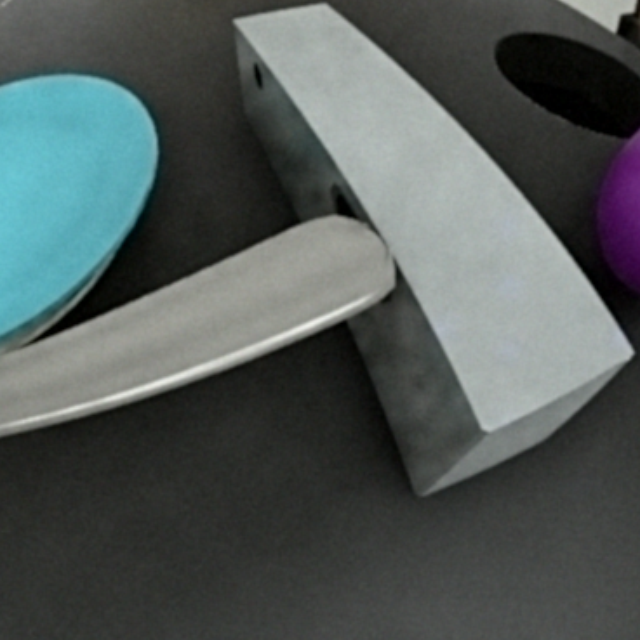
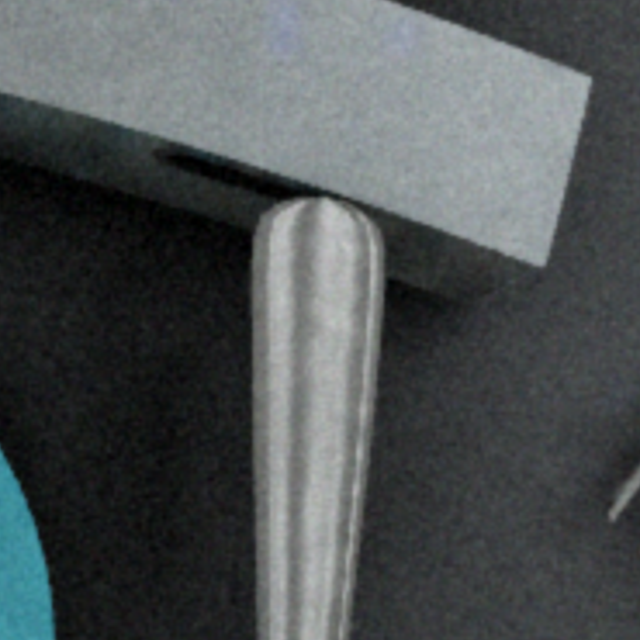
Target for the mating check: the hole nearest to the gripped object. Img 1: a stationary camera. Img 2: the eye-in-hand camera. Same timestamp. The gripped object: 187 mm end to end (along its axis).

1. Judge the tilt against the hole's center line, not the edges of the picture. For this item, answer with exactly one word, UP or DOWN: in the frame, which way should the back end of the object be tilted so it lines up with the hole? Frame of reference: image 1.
UP
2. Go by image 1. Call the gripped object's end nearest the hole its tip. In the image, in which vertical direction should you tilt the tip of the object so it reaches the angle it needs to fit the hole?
Down
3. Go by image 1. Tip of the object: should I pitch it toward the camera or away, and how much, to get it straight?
Toward, 10°
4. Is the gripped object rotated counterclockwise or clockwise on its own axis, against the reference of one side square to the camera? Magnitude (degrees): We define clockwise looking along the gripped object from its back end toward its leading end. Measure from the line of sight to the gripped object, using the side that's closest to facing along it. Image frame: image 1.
33 degrees counterclockwise
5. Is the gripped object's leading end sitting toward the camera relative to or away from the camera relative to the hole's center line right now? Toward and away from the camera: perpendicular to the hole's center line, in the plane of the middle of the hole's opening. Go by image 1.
Toward
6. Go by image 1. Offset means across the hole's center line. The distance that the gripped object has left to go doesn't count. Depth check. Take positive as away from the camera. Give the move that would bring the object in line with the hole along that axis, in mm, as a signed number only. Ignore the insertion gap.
+12.8
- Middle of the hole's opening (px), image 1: [359, 240]
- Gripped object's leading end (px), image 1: [378, 240]
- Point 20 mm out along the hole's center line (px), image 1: [241, 270]
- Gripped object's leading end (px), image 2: [321, 199]
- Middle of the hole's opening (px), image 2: [245, 181]
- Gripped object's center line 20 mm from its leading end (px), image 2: [315, 362]
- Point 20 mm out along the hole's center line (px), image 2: [201, 329]
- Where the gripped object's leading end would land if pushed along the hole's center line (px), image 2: [325, 183]
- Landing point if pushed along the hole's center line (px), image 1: [390, 237]
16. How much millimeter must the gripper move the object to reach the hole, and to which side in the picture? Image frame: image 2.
9.3 mm to the left
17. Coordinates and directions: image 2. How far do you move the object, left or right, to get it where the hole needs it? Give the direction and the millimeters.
9.3 mm left
